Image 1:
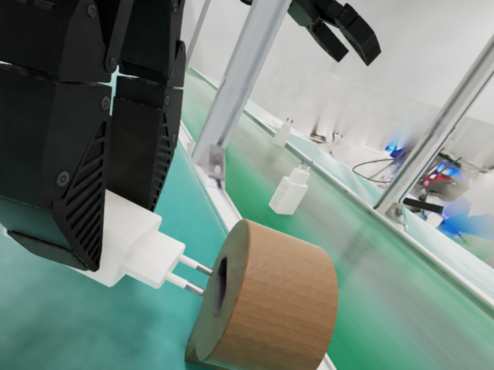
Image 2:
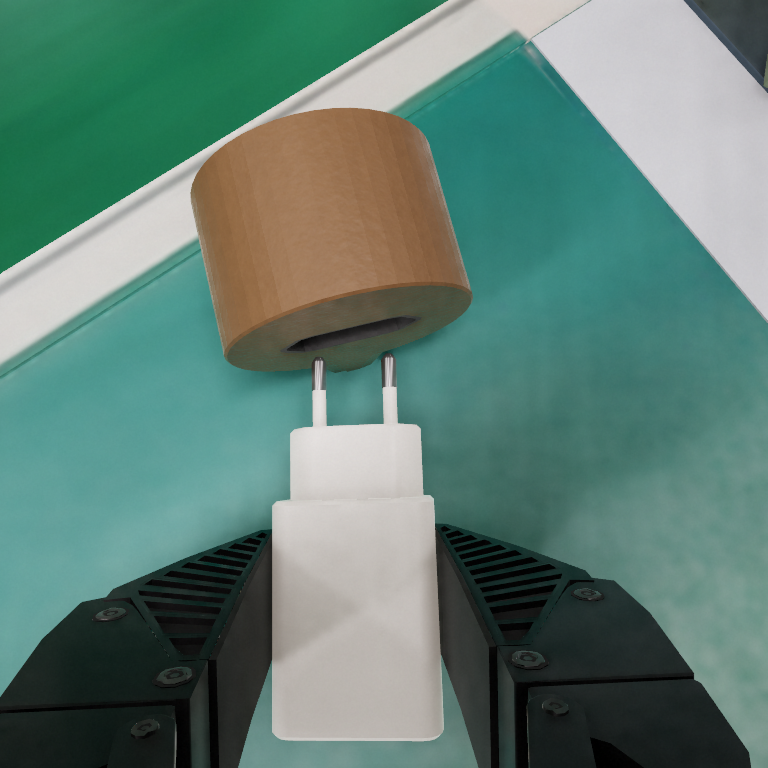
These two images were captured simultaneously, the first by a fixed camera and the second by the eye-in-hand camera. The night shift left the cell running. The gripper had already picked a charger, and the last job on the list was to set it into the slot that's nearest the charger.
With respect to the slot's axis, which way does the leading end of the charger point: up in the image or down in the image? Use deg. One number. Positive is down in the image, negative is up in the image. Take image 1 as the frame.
+8

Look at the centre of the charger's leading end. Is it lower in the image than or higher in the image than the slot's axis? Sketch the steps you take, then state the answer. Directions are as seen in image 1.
Leading end at (208, 283), slot at (220, 282)
Gap along the axis ≈ 4.9 mm
Pushed straight in, it lands at (218, 286)
Its miss has a component of 3.9 px down in the image
Scale that way ≈ 2.21 px/mm
Offset = 3.9 / 2.21 = 1.8 mm
=> lower

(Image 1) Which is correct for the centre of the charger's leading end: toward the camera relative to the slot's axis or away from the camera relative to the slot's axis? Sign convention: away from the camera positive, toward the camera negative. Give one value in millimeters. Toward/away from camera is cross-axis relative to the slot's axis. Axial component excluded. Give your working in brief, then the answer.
Image 1: leading end at (208, 283), slot at (220, 282)
Image 2: leading end at (353, 355), slot at (351, 334)
Let g be the gap along the axis, d the offset away from image 1's camera, and s the offset downward in image 1
s ≈ 1.8 mm
In image 1 it looks 5.4 mm out along the axis: 0.97 g + 0.23 d = 5.4
In image 2 it looks -0.9 mm across the axis (right is positive): -0.8 d + 0.61 s = -0.9
Solving: g = 5.0 mm, d = 2.5 mm
=> +2.5

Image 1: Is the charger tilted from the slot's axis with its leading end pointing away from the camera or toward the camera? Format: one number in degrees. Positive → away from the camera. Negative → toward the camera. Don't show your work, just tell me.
-10
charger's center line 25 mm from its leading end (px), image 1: (162, 260)
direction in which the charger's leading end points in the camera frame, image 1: [0.90, 0.44, 0.00]
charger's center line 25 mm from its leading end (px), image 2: (355, 450)
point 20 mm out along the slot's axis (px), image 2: (370, 408)
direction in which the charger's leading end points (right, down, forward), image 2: [-0.03, -0.99, 0.17]
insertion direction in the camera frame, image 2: [-0.25, -0.96, 0.15]
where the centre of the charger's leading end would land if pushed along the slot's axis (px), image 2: (349, 338)
